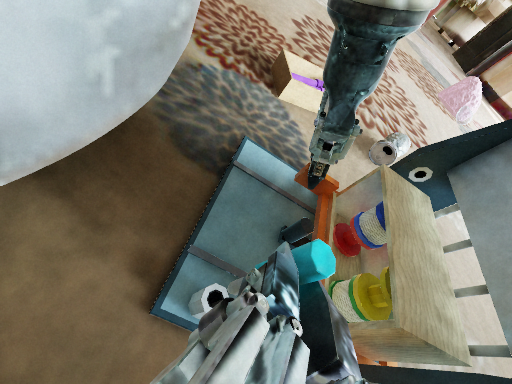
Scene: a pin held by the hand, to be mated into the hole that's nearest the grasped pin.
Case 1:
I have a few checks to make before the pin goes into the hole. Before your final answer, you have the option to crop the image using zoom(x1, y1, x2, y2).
zoom(170, 240, 270, 340)
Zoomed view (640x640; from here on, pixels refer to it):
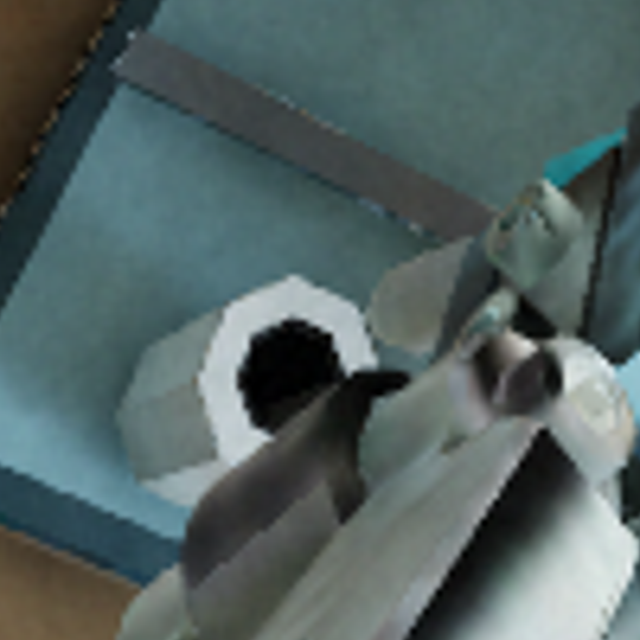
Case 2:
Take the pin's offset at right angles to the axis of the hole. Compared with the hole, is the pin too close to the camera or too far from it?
Too far
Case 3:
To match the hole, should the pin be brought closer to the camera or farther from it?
Closer
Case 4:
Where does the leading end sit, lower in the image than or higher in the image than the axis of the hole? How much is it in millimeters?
Higher, 2.3 mm
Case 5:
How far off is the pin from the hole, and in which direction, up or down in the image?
2.3 mm up
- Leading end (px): (386, 316)
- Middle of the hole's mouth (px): (292, 378)
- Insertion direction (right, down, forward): [-0.47, 0.47, 0.74]
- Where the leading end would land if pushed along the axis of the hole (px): (309, 349)
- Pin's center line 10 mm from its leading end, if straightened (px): (423, 299)
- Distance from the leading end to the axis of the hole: 3.8 mm
